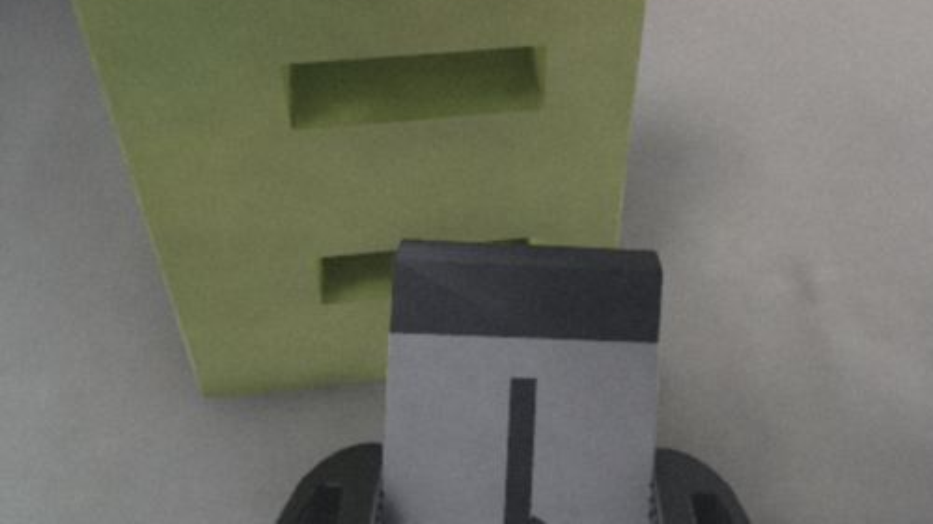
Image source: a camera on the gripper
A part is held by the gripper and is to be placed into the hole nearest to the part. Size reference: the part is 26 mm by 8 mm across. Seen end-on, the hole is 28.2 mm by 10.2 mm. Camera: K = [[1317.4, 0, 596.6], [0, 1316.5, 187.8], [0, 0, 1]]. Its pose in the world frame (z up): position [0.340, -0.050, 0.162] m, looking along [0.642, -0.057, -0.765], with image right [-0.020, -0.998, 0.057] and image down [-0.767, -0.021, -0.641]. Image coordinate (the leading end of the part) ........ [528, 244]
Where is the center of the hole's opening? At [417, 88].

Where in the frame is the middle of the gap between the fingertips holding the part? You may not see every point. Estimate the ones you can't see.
[516, 488]

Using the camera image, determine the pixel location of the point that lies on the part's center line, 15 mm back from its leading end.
[521, 396]

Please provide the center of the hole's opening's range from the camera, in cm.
14.5 cm

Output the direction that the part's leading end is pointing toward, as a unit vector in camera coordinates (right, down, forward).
[0.04, -1.00, 0.04]

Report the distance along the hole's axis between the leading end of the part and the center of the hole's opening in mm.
22.9 mm

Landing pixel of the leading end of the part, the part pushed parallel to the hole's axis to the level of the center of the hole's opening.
[501, 80]

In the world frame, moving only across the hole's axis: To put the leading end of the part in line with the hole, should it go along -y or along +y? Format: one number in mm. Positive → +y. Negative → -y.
9.0

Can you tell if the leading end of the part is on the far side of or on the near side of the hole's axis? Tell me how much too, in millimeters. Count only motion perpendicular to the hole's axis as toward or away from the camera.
0.5 mm to the far side

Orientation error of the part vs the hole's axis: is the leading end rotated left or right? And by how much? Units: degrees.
11° right

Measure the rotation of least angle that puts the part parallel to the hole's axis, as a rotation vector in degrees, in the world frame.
[-6, 37, 9]

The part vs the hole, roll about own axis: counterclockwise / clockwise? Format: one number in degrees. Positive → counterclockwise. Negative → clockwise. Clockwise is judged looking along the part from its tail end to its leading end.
1

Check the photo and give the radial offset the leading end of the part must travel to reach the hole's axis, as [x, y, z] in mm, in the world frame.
[-1.3, 9.0, -0.2]

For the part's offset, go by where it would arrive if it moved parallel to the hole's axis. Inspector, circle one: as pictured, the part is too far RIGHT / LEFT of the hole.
Right

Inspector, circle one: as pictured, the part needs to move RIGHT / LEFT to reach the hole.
Left

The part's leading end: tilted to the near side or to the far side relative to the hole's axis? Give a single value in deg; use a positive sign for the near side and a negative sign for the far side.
37

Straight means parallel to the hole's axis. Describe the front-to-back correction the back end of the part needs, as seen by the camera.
Leaning toward the camera

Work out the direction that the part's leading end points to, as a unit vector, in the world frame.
[0.79, -0.02, 0.61]
